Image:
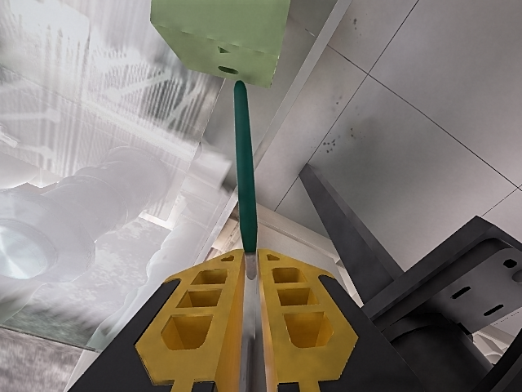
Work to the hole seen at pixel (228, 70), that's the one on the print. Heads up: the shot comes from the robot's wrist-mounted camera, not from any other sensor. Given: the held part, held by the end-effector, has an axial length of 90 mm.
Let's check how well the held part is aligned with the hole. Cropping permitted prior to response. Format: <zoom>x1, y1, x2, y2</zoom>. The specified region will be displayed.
<zoom>180, 30, 300, 150</zoom>
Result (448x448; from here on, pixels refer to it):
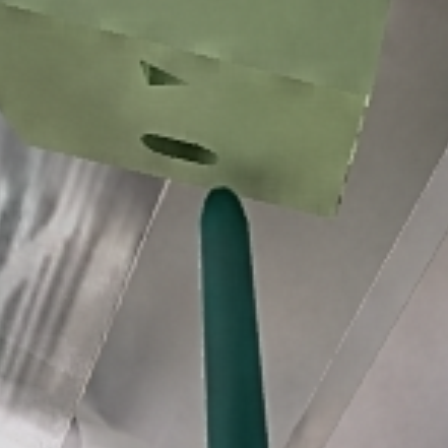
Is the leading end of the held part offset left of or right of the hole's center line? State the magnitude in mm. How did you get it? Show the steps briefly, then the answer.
Leading end at (221, 190), hole at (180, 150)
Gap along the axis ≈ 1.7 mm
Pushed straight in, it lands at (224, 173)
Its miss has a component of 47.3 px right
Scale that way ≈ 10.1 px/mm
Offset = 47.3 / 10.1 = 4.7 mm
So: 4.7 mm right
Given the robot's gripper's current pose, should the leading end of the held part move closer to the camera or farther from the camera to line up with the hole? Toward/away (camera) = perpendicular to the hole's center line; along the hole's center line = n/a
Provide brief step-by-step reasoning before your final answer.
Leading end at (221, 190), hole at (180, 150)
Gap along the axis ≈ 1.7 mm
Pushed straight in, it lands at (224, 173)
Its miss has a component of 9.7 px farther from the camera
Scale that way ≈ 3.53 px/mm
Offset = 9.7 / 3.53 = 2.7 mm
So: Closer
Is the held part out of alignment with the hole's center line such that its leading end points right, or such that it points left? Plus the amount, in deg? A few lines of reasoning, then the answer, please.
Leading end at (221, 190)
20 mm back along its center line: (234, 388)
If it were straight, that would be at (190, 384)
The difference has a component of 44.3 px right
At about 9.06 px/mm, that's 44.3 / 9.06 = 4.9 mm
Its back end leans asin(4.9 / 20) = 14° that way, so its leading end points left
So: 14° left
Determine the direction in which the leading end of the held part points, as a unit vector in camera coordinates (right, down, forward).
[-0.05, -0.97, -0.24]
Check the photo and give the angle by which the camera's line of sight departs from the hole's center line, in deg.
72
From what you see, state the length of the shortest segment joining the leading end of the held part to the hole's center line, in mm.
5.4
